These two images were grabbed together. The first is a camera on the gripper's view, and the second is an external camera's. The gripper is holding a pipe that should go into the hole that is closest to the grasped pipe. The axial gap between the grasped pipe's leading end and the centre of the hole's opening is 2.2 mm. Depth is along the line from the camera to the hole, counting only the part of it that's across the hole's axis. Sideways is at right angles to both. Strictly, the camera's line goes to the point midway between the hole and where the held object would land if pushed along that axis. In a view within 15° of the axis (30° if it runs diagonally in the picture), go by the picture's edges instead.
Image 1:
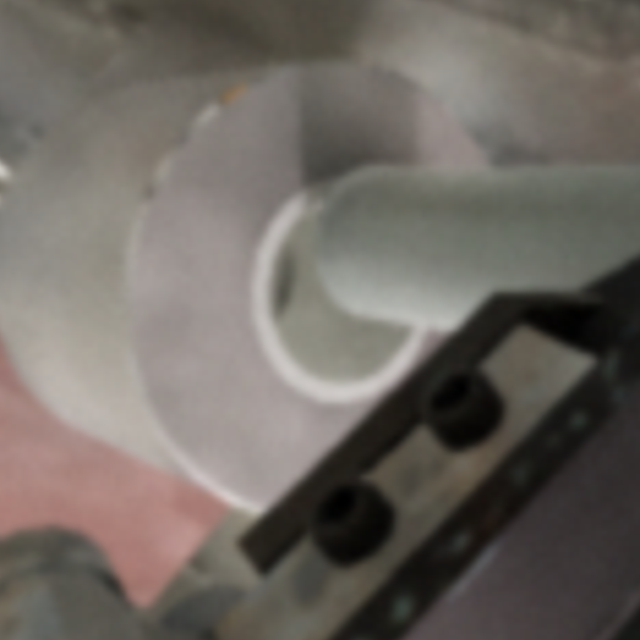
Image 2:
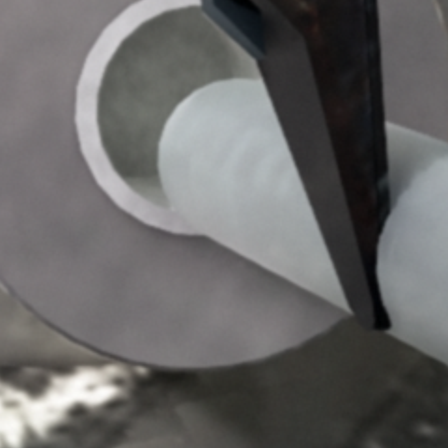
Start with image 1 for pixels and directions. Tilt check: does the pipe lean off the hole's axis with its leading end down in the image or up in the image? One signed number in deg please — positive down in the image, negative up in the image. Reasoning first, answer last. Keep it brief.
Leading end at (370, 242)
30 mm back along its center line: (506, 251)
If it were straight, that would be at (508, 254)
The difference has a component of 2.5 px up in the image
At about 8.13 px/mm, that's 2.5 / 8.13 = 0.3 mm
Its rear end leans asin(0.3 / 30) = 1° that way, so its leading end points down in the image
=> +1
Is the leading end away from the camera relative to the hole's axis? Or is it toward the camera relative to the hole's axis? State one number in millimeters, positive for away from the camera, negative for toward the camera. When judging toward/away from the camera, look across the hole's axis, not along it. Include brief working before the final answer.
Image 1: leading end at (370, 242), hole at (348, 290)
Image 2: leading end at (241, 159), hole at (203, 110)
Let g be the gap along the axis, d the offset away from image 1's camera, and s the offset downward in image 1
s ≈ -7.3 mm
In image 1 it looks 1.9 mm out along the axis: 0.56 g + 0.83 d + 0.03 s = 1.9
In image 2 it looks 3.8 mm across the axis (down is positive): 0.92 d - 0.38 s = 3.8
Solving: g = 2.1 mm, d = 1.1 mm
=> +1.1
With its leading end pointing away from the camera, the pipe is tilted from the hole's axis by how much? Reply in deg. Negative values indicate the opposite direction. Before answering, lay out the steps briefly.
If it were straight, the pipe would be seen about 35° from end-on
It's seen about 34° from end-on
Its rear end leans 35 - 34 = 1° toward the camera, so its leading end points away from the camera
=> +1
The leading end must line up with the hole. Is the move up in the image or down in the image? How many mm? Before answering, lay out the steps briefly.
Leading end at (370, 242), hole at (348, 290)
Gap along the axis ≈ 2.2 mm
Pushed straight in, it lands at (361, 241)
Its miss has a component of 50.4 px up in the image
Scale that way ≈ 6.95 px/mm
Offset = 50.4 / 6.95 = 7.3 mm
=> down, 7.3 mm
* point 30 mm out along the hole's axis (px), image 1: (482, 310)
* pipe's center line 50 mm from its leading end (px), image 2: (365, 212)
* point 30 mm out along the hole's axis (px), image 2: (267, 137)
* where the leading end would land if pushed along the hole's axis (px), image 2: (236, 157)
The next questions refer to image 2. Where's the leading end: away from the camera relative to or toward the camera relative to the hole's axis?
away
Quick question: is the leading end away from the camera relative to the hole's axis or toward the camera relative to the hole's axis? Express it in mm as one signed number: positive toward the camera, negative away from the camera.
-6.3
